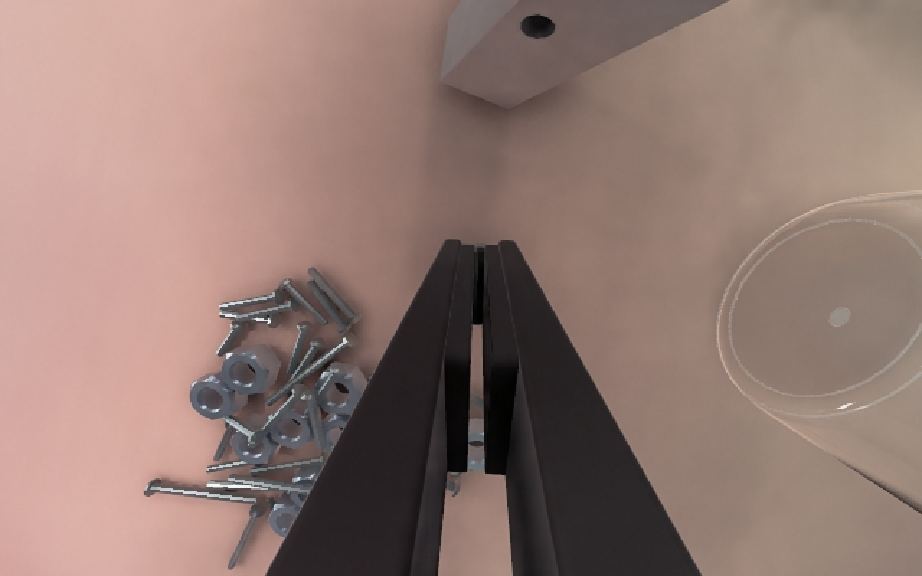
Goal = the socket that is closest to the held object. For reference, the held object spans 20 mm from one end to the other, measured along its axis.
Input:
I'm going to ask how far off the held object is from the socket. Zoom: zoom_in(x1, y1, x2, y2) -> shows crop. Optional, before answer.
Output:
zoom_in(250, 0, 760, 510)
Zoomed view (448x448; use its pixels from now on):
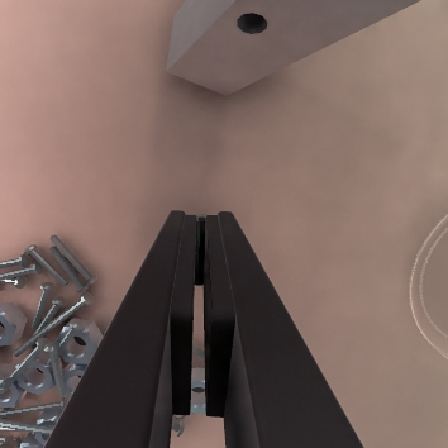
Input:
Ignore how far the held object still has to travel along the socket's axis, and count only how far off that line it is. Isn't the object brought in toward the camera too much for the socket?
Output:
No
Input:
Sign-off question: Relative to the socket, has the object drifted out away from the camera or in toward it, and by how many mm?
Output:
Out away from the camera, 5.2 mm
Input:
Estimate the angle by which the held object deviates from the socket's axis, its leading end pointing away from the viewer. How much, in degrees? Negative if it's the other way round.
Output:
10
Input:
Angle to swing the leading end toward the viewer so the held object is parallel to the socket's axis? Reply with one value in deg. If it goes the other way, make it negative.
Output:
10
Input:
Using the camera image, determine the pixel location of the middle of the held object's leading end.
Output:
(201, 213)
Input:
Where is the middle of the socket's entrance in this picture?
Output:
(251, 24)
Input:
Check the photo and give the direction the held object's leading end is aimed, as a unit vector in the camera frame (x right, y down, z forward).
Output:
[0.03, -1.00, -0.04]
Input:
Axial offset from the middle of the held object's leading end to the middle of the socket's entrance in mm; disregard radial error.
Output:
43.3 mm
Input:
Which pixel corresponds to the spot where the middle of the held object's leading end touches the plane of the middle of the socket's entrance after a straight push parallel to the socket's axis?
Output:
(235, 36)
